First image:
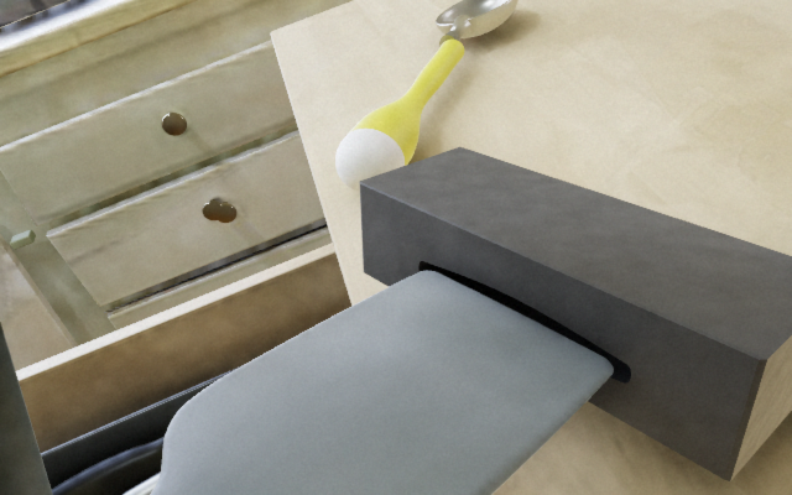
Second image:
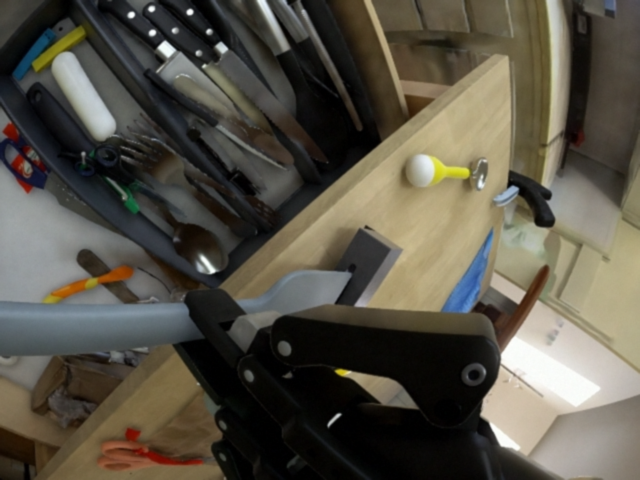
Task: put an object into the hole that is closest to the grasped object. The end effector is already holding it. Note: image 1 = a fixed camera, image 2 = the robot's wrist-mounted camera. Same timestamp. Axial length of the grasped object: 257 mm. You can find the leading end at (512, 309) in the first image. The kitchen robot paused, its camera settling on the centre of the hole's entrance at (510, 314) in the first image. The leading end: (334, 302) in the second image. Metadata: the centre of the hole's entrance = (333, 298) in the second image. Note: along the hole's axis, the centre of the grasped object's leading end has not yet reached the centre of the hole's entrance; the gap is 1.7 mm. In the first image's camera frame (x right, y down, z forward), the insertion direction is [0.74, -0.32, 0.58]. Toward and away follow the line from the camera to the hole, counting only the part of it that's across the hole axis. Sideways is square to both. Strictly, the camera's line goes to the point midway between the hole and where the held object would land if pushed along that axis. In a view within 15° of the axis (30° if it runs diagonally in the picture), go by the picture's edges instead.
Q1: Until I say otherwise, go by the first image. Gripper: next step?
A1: Swing the object's back end 4.1 deg toward the top of the picture and 4.0 deg to the near side, pivoting on its leading end. Shift the object 3.1 mm to the far side. Then guide it straight in.
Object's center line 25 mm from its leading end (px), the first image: (433, 367)
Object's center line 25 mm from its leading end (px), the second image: (314, 305)
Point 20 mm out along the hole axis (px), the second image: (320, 302)
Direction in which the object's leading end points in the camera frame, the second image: [0.56, 0.09, 0.82]
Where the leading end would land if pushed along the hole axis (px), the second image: (335, 302)
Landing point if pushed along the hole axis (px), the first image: (517, 307)
